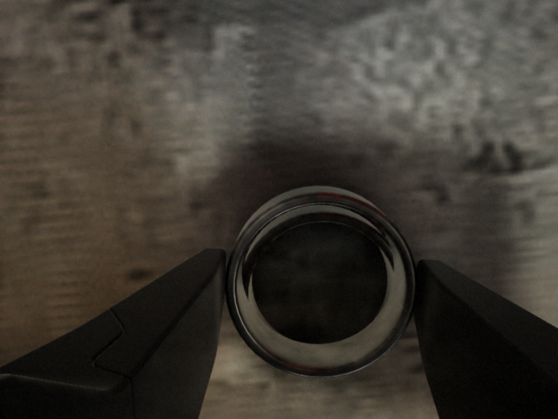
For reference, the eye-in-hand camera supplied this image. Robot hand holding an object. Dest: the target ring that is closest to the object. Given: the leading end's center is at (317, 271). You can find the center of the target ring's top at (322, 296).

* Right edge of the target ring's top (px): (407, 279)
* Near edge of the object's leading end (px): (300, 187)
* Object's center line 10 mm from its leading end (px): (320, 285)
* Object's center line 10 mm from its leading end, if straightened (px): (320, 285)
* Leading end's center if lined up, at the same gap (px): (323, 298)
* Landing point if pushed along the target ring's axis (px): (317, 269)
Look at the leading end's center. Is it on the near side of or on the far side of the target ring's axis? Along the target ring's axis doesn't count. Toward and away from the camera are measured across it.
Near side
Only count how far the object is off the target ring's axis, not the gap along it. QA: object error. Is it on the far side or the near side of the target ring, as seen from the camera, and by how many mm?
Near side, 6 mm
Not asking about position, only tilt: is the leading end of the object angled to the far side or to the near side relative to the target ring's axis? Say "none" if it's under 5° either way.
none
